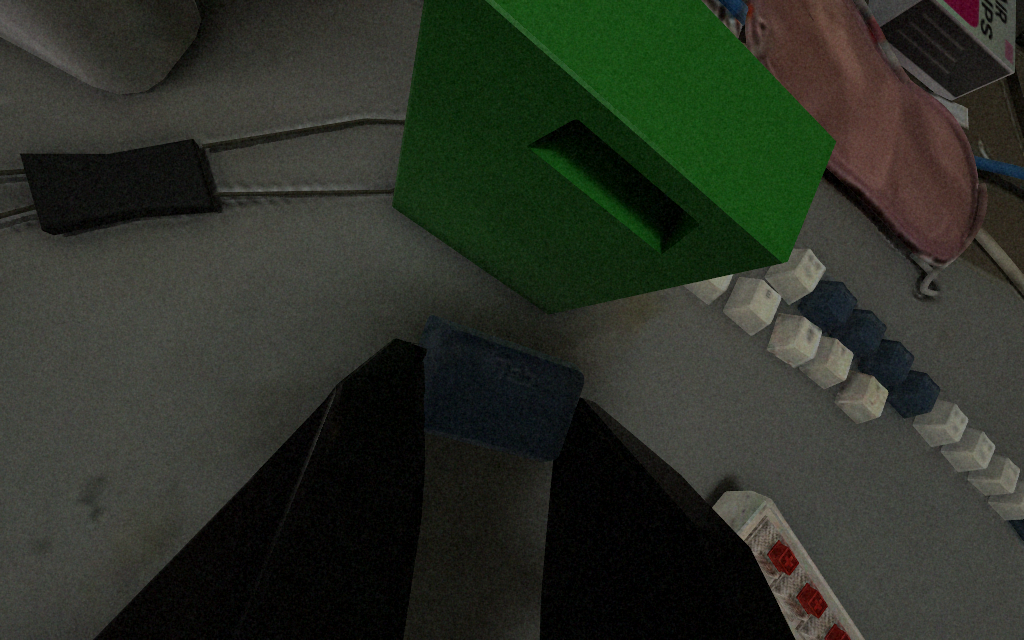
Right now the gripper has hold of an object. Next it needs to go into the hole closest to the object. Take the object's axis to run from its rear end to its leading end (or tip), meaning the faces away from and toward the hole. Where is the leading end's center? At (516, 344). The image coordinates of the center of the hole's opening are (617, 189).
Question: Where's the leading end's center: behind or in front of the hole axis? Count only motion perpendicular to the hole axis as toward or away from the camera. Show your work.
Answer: Leading end at (516, 344), hole at (617, 189)
Gap along the axis ≈ 28.7 mm
Pushed straight in, it lands at (596, 204)
Its miss has a component of 22.9 px away from the viewer
Scale that way ≈ 3.62 px/mm
Offset = 22.9 / 3.62 = 6.3 mm
So: behind
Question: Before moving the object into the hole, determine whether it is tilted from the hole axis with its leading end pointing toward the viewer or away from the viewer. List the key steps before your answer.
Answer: If it were straight, the object would be seen about 79° from end-on
It's seen about 92° from end-on
Its rear end leans 92 - 79 = 13° away from the viewer, so its leading end points toward the viewer
So: toward
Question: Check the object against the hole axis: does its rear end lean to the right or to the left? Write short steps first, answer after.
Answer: Leading end at (516, 344)
10 mm back along its center line: (495, 404)
If it were straight, that would be at (484, 400)
The difference has a component of 11.3 px to the right
At about 6.48 px/mm, that's 11.3 / 6.48 = 1.7 mm
Its rear end leans asin(1.7 / 10) = 10° that way, so its leading end points to the left
So: right
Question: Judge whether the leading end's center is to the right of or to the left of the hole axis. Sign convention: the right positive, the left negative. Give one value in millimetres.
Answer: -1.9
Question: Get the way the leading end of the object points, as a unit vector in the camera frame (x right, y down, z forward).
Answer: [0.33, -0.94, 0.02]
